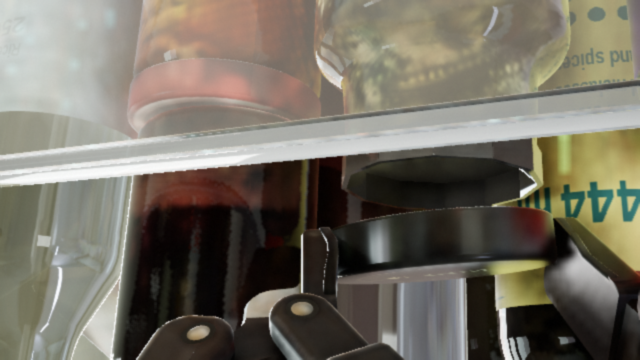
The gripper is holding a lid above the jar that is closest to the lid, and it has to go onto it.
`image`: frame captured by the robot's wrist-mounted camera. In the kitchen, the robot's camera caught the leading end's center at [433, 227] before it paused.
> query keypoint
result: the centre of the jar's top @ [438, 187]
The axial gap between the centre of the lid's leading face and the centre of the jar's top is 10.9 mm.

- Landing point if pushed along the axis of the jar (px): [434, 187]
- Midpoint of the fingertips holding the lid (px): [433, 253]
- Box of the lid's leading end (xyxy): [322, 205, 552, 244]
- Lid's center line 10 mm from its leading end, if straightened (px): [433, 266]

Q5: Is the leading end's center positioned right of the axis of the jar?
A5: No
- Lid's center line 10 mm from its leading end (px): [438, 266]
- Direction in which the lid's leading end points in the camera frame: [-0.07, -0.97, 0.23]

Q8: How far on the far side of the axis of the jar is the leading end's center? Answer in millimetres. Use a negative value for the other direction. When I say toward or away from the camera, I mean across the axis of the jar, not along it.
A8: 0.1

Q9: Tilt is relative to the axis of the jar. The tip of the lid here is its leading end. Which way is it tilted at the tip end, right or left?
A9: left

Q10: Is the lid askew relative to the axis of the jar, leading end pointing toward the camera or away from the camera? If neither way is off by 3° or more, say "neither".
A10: Toward

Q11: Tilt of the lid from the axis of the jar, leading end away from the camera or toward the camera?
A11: Toward
